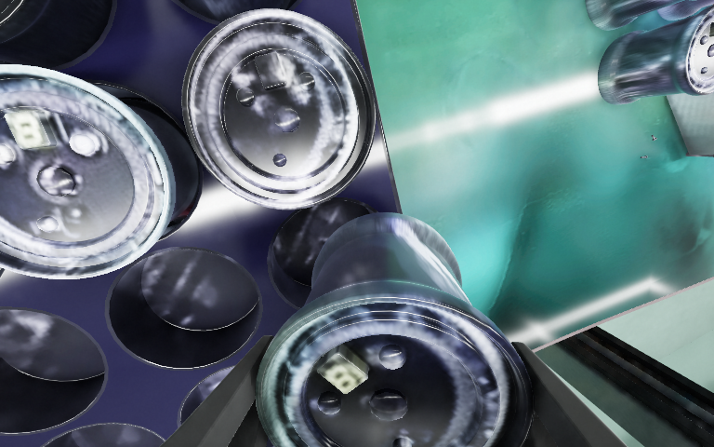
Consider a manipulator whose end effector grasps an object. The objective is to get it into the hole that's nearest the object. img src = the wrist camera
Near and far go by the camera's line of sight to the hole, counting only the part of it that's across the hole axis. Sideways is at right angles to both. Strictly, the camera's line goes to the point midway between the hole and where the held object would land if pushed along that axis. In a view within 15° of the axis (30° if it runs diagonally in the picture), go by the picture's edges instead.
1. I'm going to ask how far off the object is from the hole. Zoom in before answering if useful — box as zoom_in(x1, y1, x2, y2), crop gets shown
zoom_in(230, 67, 610, 447)
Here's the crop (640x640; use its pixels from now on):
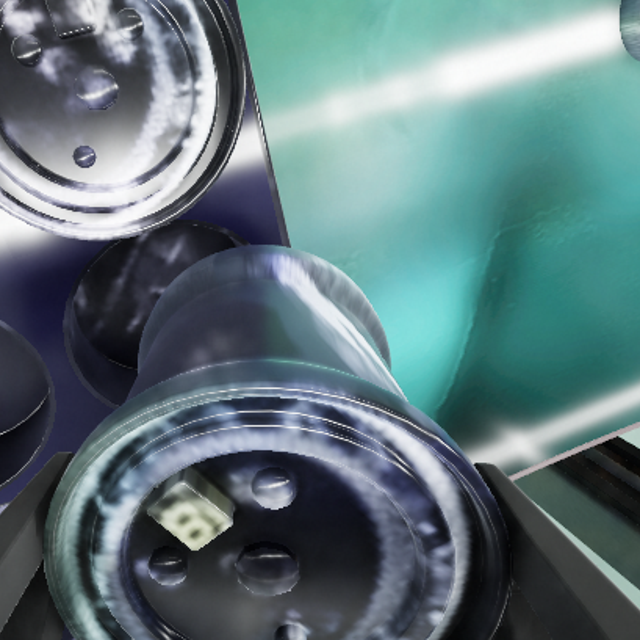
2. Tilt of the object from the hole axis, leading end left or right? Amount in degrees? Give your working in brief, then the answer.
Leading end at (261, 356)
50 mm back along its center line: (264, 480)
If it were straight, that would be at (345, 467)
The difference has a component of 75.7 px left
At about 5.01 px/mm, that's 75.7 / 5.01 = 15.1 mm
Its back end leans asin(15.1 / 50) = 18° that way, so its leading end points right
So: 18° right
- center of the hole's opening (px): (177, 324)
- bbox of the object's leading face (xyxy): [146, 244, 381, 453]
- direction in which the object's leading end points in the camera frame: [0.08, -0.30, 0.95]
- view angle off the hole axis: 25°
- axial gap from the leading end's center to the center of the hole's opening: 30.7 mm
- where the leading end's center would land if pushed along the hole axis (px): (232, 318)
